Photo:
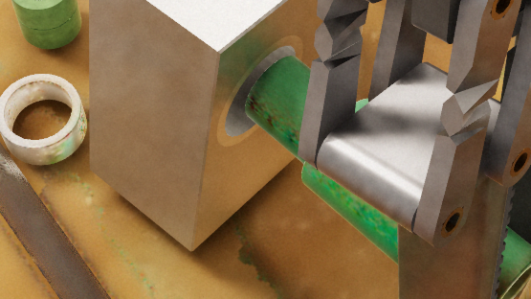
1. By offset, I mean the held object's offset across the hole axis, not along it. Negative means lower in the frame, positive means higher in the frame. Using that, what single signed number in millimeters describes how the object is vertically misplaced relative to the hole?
+2.8 mm
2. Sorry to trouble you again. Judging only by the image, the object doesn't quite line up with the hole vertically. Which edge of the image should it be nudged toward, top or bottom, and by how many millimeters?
Bottom, 2.8 mm
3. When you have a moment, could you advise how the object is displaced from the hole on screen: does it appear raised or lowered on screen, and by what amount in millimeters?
Raised, 2.8 mm
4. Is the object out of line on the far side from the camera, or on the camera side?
On the camera side, 3.3 mm.
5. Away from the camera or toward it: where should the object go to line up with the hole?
Away from it
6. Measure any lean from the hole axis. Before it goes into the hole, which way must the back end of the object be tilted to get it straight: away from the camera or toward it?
The back end must be tilted 4° away from the camera.
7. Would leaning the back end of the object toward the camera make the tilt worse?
Yes
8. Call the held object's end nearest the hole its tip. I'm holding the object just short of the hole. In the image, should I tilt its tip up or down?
Down
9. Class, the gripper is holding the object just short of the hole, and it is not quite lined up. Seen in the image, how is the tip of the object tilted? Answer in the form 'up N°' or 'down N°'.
up 3°
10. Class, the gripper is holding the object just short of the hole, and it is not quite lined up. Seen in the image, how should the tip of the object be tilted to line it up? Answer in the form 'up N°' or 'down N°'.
down 3°
